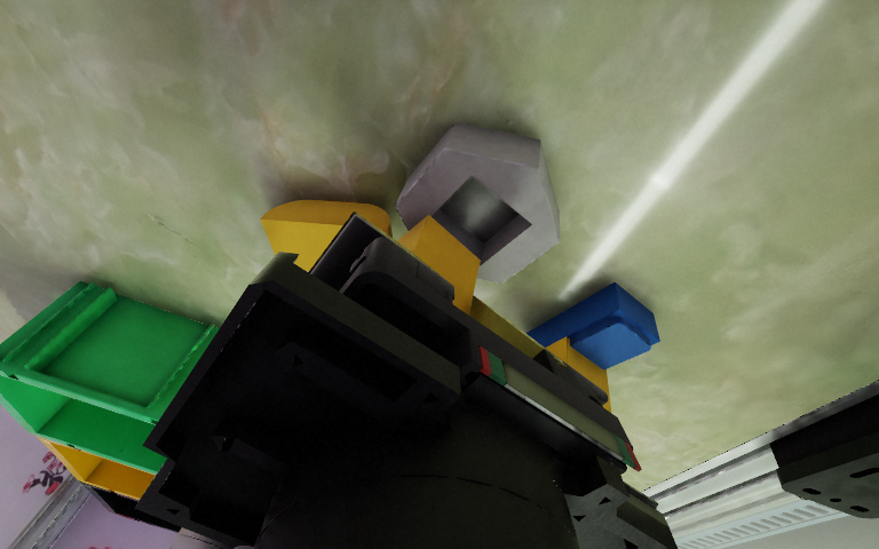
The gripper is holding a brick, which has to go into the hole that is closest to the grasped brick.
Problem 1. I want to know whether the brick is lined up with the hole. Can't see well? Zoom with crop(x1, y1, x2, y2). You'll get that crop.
crop(310, 110, 590, 390)
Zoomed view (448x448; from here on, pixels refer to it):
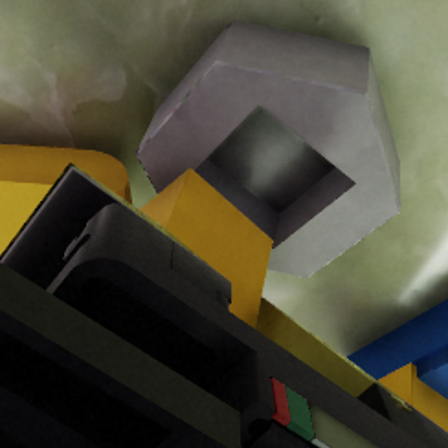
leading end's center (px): [195, 233]
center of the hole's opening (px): [266, 183]
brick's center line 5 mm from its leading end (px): [191, 244]
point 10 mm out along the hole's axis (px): [261, 206]
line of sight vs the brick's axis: 42 deg
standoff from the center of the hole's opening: 2.6 mm
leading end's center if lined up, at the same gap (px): [265, 189]
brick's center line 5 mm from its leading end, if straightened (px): [191, 244]
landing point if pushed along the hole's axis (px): [197, 227]

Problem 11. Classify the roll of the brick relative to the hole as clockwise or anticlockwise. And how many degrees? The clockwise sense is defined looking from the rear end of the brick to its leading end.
clockwise, 5 deg

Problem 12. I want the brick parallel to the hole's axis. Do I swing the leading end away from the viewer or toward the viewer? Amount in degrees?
0 deg

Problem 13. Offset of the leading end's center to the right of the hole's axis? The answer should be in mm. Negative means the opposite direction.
-15.1

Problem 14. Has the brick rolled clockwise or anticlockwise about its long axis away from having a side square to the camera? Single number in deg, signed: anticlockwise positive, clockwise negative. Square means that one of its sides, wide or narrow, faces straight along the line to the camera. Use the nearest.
-27

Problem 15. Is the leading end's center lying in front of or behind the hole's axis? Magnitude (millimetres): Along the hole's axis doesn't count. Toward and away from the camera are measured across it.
behind, 21.4 mm
